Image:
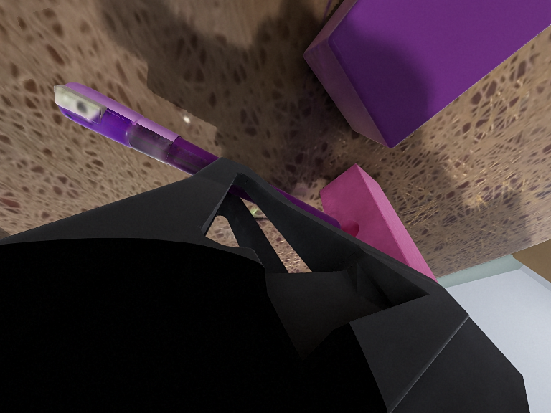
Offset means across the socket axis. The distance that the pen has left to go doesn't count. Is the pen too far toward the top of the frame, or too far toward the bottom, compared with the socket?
Too far toward the bottom
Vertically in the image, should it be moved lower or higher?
Higher
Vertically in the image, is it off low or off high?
Low
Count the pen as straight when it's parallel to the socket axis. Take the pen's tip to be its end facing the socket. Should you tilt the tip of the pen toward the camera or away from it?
away
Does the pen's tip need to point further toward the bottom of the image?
Yes
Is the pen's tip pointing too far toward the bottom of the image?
No
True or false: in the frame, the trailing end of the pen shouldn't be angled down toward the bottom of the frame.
True
